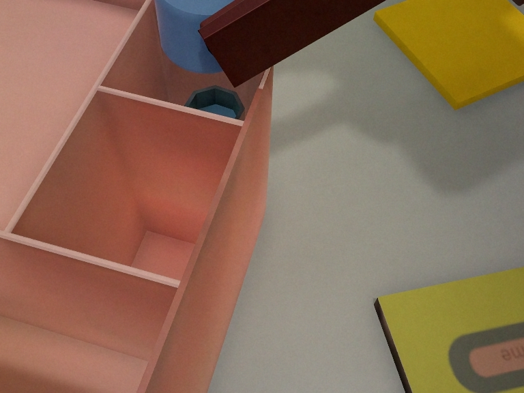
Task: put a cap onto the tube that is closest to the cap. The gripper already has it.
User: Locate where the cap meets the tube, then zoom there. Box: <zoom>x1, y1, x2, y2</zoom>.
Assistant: <zoom>100, 0, 320, 220</zoom>
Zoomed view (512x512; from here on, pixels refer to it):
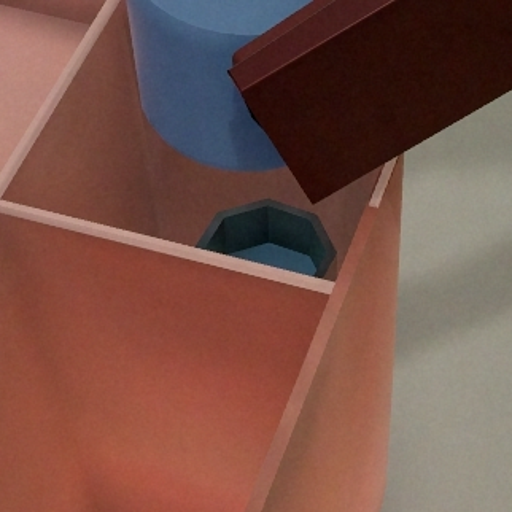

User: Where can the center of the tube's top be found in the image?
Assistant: [265, 250]

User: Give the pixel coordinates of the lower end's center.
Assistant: [244, 105]

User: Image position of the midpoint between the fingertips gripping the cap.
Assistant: [218, 38]

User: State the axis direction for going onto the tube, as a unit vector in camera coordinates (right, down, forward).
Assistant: [-0.04, 0.53, 0.85]

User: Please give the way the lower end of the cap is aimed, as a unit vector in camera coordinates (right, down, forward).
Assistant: [-0.09, 0.56, 0.82]

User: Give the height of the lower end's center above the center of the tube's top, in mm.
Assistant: 29 mm

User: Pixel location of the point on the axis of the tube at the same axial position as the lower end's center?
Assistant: [257, 100]

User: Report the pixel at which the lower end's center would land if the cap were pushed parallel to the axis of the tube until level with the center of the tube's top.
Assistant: [253, 255]

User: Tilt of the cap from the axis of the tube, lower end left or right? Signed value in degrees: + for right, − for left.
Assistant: -3.4

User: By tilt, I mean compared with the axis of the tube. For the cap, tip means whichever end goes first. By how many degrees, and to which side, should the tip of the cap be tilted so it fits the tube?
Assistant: 3.4° to the right

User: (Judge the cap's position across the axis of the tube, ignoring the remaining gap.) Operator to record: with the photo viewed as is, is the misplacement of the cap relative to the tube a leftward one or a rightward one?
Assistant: Leftward

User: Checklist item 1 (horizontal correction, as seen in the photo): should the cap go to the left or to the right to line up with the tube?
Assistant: Right

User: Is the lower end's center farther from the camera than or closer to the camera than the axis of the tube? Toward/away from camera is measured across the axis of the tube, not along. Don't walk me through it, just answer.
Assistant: Closer

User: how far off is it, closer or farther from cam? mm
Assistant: closer, 1 mm
